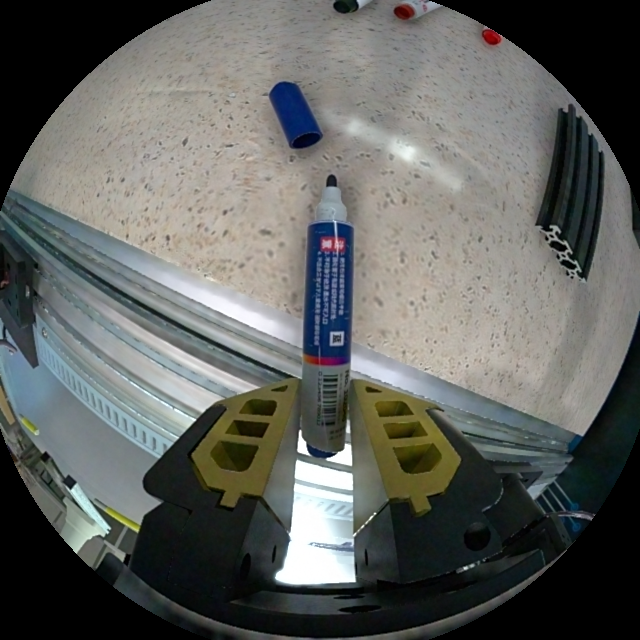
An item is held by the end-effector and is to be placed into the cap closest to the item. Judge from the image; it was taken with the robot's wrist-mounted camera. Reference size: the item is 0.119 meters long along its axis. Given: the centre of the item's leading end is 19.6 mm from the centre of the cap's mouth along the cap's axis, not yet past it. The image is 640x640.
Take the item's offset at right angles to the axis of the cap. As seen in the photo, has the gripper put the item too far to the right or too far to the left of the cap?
It has put it too far to the right.
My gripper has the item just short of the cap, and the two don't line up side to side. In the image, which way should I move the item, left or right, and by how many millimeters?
Left, 4.3 mm
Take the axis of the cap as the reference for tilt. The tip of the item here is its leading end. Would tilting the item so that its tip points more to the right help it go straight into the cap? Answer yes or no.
no
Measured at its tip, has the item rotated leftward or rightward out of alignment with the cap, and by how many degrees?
Rightward, 19°
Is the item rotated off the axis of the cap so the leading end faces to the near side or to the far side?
far side
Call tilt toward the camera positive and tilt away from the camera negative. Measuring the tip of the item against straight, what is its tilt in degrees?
-14°
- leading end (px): (331, 174)
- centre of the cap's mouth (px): (306, 140)
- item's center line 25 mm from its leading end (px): (330, 229)
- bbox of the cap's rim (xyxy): [292, 132, 319, 148]
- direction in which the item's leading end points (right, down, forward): [0.03, -0.99, -0.10]
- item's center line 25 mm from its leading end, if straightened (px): (352, 228)
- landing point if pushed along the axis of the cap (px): (315, 137)
